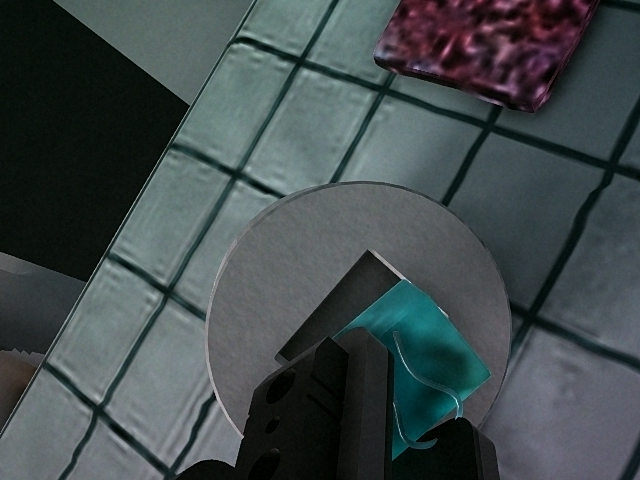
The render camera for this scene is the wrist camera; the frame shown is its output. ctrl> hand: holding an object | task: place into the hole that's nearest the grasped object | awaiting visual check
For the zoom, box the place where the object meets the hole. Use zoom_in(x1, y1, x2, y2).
zoom_in(220, 150, 550, 480)
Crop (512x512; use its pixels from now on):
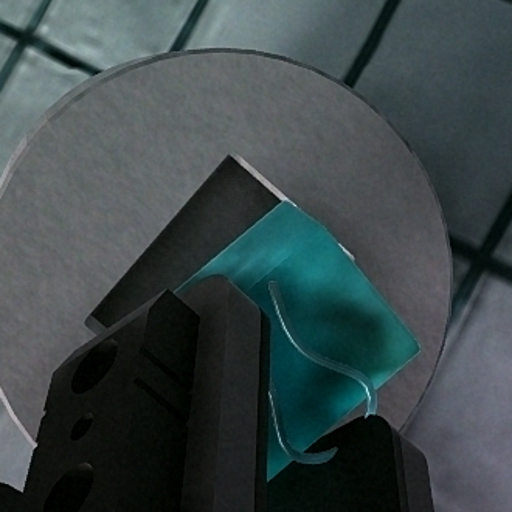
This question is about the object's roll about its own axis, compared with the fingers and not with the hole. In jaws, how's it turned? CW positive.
+9°
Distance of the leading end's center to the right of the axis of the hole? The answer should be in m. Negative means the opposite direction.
0.0013
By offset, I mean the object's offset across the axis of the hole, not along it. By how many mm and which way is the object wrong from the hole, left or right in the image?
1.3 mm right
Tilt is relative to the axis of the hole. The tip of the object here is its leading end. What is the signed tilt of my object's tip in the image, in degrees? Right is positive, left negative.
-7°
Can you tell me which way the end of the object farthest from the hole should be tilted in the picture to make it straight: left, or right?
Left
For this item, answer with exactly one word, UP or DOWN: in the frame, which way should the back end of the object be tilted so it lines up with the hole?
UP
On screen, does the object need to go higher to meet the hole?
Yes
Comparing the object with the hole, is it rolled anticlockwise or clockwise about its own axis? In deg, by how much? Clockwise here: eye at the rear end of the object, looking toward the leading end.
Clockwise, 10°
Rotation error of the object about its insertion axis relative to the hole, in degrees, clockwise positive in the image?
+10
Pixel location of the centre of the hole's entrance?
[221, 290]
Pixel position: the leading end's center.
[242, 317]
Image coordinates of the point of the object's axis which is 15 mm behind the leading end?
[280, 360]
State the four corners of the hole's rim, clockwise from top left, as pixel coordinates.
[232, 149], [356, 259], [209, 430], [82, 323]
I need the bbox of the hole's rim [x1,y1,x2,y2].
[82, 149, 356, 430]
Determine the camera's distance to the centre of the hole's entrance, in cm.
16.0 cm
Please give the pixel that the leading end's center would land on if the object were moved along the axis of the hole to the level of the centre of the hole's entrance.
[229, 303]
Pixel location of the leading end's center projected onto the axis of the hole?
[233, 304]
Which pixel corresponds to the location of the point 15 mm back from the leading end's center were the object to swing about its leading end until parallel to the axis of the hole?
[266, 345]
